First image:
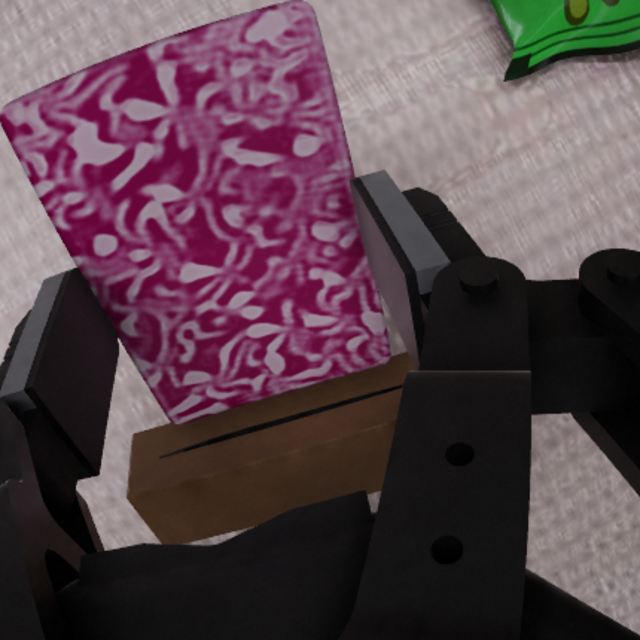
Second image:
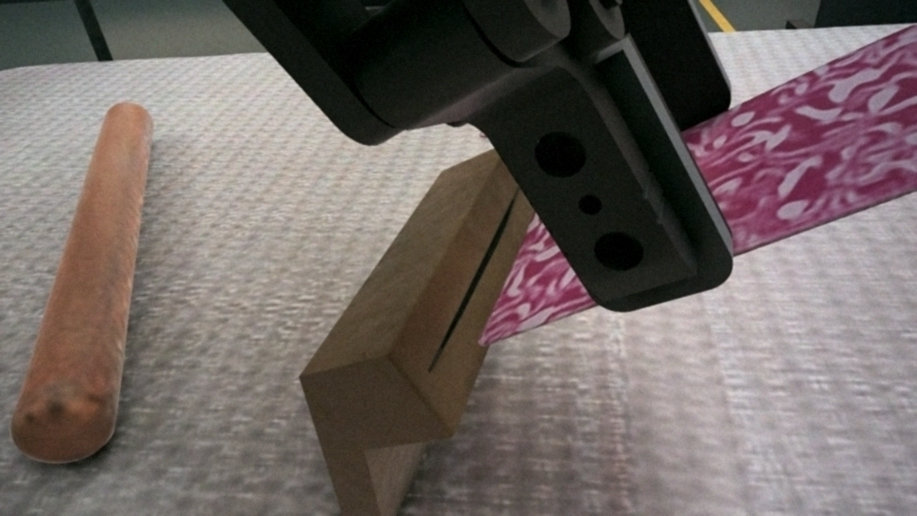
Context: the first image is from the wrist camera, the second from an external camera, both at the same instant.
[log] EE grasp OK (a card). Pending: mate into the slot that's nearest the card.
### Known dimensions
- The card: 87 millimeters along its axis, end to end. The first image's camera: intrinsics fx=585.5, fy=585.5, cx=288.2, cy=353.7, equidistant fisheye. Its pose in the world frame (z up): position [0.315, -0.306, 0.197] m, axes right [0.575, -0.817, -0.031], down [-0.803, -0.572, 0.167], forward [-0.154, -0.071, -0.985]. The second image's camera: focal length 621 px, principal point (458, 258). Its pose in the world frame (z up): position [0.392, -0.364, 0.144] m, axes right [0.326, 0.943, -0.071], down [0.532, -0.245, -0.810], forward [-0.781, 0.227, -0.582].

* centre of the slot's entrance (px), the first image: (290, 418)
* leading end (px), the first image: (281, 394)
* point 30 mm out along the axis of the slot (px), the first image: (254, 323)
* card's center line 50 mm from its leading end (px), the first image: (212, 225)
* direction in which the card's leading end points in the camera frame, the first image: [0.25, 0.69, 0.68]
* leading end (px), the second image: (511, 265)
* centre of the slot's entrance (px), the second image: (483, 265)
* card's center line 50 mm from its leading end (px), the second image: (724, 174)
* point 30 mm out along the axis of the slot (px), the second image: (600, 227)
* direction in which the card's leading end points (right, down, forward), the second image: [-0.74, 0.34, 0.58]
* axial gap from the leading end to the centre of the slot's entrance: 6 mm
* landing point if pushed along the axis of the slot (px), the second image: (489, 272)
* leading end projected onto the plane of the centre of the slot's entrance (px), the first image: (288, 412)
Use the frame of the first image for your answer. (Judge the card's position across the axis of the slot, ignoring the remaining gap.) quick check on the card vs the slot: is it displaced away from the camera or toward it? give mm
away from the camera, 2 mm
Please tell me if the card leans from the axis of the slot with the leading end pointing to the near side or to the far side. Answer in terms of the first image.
far side
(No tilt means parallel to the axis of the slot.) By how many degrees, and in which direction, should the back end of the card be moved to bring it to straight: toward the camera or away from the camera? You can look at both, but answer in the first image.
6°, away from the camera
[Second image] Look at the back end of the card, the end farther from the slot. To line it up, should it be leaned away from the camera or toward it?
Away
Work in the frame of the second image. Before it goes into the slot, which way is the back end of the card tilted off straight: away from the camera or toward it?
The back end is tilted 3° toward the camera.
